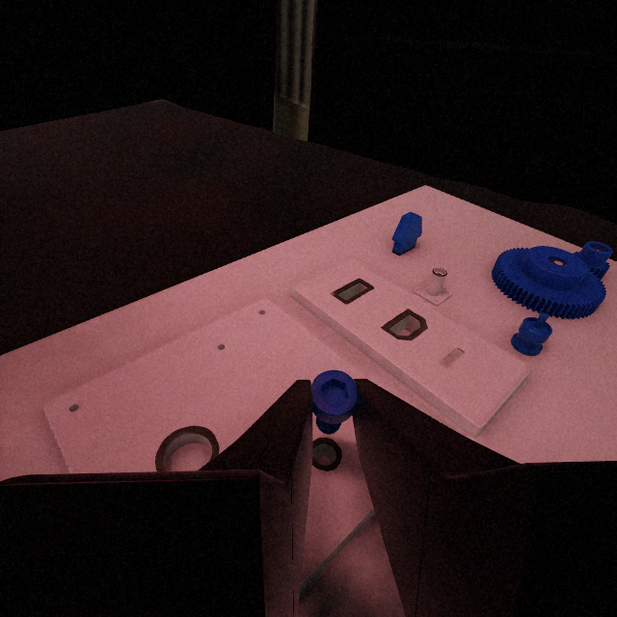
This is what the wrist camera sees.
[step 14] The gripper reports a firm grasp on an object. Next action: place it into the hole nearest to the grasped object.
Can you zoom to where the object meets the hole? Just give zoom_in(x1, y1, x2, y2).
zoom_in(230, 320, 420, 510)
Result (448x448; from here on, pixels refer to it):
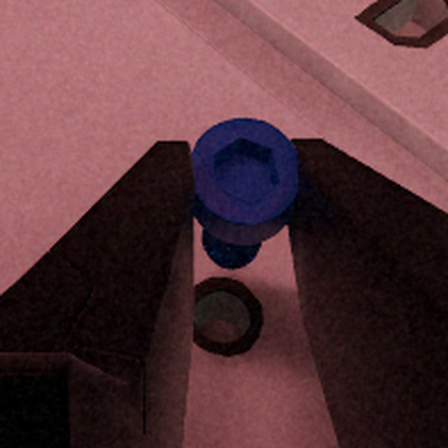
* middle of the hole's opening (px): (222, 315)
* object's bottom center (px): (230, 239)
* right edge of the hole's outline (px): (250, 320)
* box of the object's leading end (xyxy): [201, 210, 260, 269]
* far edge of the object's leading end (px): (235, 210)
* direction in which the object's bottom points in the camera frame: [-0.02, 0.54, 0.84]
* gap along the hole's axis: 19.9 mm
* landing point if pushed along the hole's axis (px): (219, 311)
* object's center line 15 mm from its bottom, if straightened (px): (241, 174)
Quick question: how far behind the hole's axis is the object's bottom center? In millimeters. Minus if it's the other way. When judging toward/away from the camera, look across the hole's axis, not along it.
0.5
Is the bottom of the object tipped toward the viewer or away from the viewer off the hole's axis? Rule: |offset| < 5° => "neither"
away
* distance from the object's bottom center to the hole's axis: 0.7 mm
